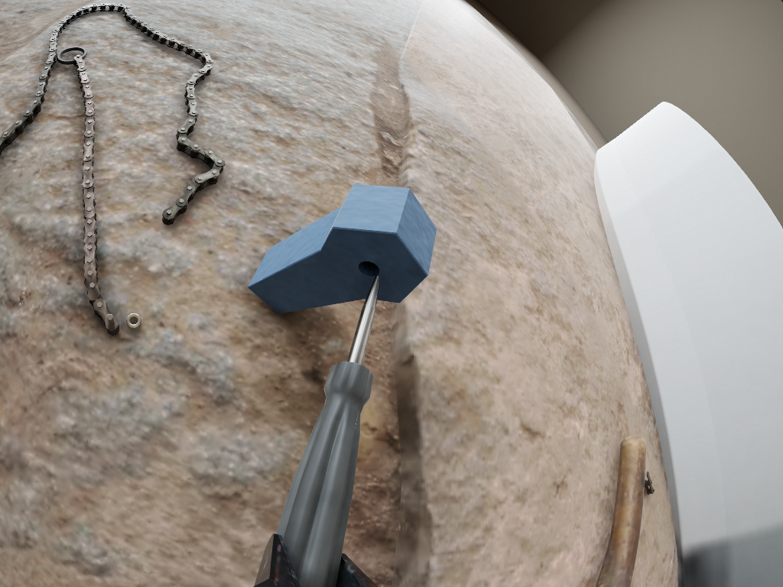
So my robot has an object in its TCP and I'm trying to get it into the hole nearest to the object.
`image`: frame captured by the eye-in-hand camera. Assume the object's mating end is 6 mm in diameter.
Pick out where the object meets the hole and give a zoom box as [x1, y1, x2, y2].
[330, 240, 430, 340]
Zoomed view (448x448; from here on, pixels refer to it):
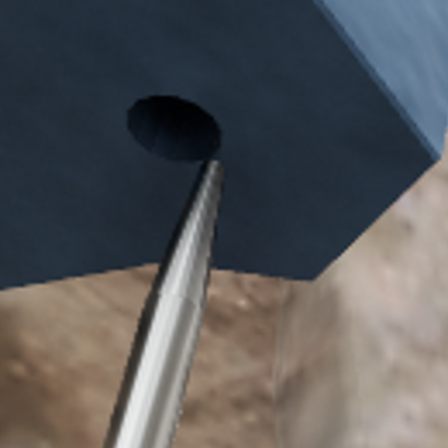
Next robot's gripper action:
Tilt the object's rear end 6 degrees further from the camera, pivoting on its leading end. Shift the object 5.1 mm to the left and 2.2 mm nearer to the camera. Then guide it straight in.
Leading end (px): (213, 166)
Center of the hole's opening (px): (173, 129)
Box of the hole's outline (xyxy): [126, 95, 221, 162]
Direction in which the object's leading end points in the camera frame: [0.16, -0.71, 0.68]
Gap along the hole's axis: 1.4 mm
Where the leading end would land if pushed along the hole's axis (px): (216, 156)
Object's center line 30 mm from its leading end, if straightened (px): (141, 404)
